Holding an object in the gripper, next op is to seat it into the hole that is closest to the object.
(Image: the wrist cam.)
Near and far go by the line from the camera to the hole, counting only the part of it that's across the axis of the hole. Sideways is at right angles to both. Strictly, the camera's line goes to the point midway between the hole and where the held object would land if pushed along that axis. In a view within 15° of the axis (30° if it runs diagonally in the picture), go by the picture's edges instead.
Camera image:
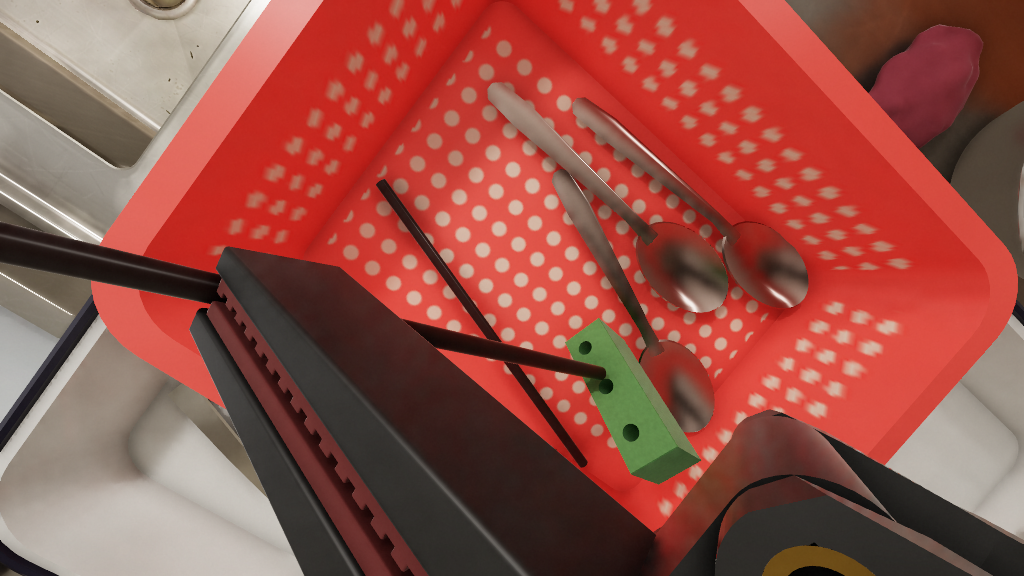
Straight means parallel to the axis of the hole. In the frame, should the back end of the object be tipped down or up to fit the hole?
up
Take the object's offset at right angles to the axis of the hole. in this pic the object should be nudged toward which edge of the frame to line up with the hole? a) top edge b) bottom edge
b
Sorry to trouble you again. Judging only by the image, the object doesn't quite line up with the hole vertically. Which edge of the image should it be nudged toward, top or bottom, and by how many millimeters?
Bottom, 3.1 mm
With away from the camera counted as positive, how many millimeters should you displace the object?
-1.5 mm
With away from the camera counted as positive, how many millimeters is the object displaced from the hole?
1.5 mm
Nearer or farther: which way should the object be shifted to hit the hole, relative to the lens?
Nearer
